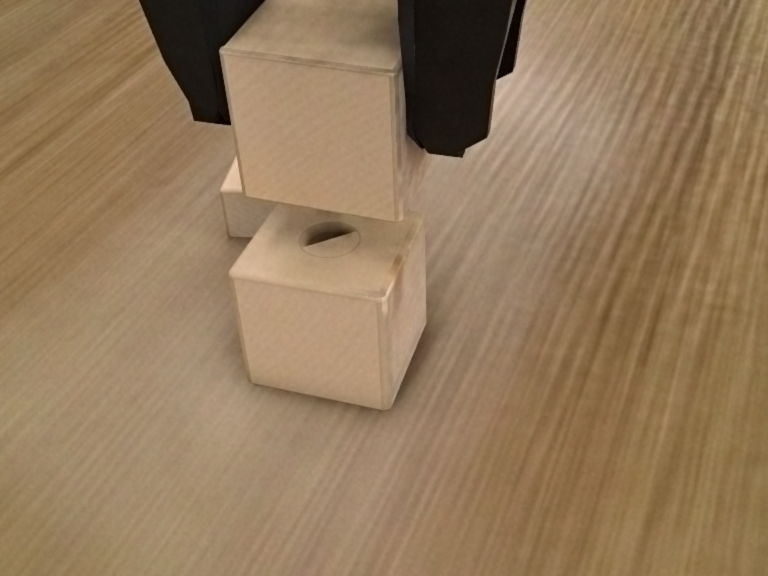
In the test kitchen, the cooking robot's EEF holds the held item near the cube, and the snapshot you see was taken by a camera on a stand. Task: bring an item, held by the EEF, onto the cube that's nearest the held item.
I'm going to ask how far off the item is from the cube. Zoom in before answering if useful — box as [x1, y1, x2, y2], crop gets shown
[170, 0, 590, 420]
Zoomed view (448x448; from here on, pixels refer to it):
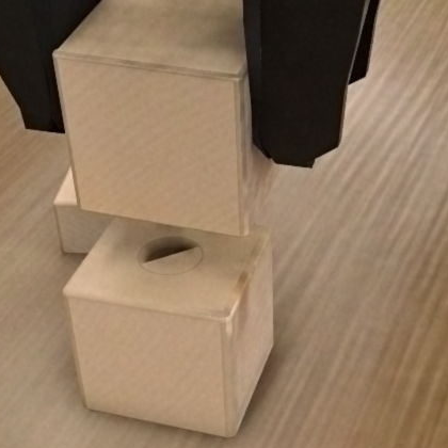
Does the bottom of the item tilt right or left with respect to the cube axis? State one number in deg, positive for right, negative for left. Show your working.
Bottom at (189, 176)
20 mm back along its center line: (181, 74)
If it were straight, that would be at (181, 71)
The difference has a component of 0.7 px left
At about 6.06 px/mm, that's 0.7 / 6.06 = 0.1 mm
Its rear end leans asin(0.1 / 20) = 0° that way
Answer: 0
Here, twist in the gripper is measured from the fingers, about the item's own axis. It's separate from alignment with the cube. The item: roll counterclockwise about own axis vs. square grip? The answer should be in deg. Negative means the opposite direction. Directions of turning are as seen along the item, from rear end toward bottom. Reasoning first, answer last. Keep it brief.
Across its bottom, its midline runs from (110, 163) to (273, 189)
Square in the fingers, that would run from (108, 165) to (274, 187)
So it's rolled about 2° clockwise
Answer: -2
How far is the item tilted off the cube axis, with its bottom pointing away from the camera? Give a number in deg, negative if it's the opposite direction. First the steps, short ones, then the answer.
If it were straight, the item would be seen about 59° from end-on
It's seen about 56° from end-on
Its rear end leans 59 - 56 = 3° toward the camera, so its bottom points away from the camera
Answer: 3
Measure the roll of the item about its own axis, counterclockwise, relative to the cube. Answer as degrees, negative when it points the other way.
-1
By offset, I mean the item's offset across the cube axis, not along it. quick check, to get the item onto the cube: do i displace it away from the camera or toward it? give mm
toward the camera, 4.0 mm
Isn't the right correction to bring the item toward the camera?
Yes
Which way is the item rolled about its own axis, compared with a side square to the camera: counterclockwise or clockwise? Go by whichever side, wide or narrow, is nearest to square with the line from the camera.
clockwise
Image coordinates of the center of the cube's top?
(170, 255)
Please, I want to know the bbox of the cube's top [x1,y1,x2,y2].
[57, 201, 275, 318]
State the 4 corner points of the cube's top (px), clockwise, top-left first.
(121, 201), (275, 223), (228, 318), (57, 289)
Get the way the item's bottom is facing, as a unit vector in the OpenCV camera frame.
[0.04, 0.75, 0.66]
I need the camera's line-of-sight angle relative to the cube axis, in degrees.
55 degrees
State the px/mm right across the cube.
5.5
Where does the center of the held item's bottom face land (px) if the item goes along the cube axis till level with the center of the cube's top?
(194, 240)
